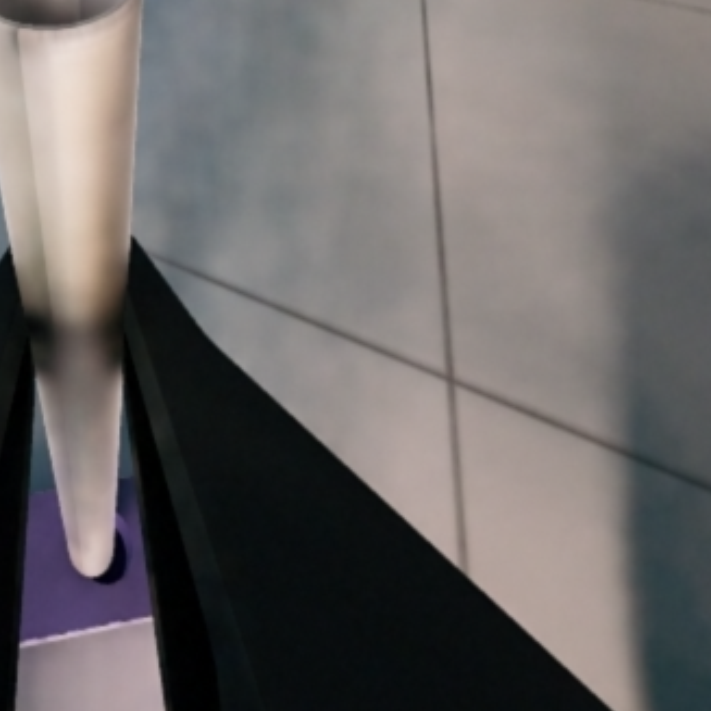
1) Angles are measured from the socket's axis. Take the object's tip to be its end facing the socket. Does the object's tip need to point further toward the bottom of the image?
No

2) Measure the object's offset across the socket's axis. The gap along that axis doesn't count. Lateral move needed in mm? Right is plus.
5.3 mm

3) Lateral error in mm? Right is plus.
-5.3 mm

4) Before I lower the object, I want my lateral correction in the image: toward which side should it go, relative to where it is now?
The right.

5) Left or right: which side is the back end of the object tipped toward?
Left

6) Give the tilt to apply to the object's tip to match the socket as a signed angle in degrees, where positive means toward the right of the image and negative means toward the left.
-3.3°

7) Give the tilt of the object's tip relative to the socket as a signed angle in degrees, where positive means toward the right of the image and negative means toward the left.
+3.3°
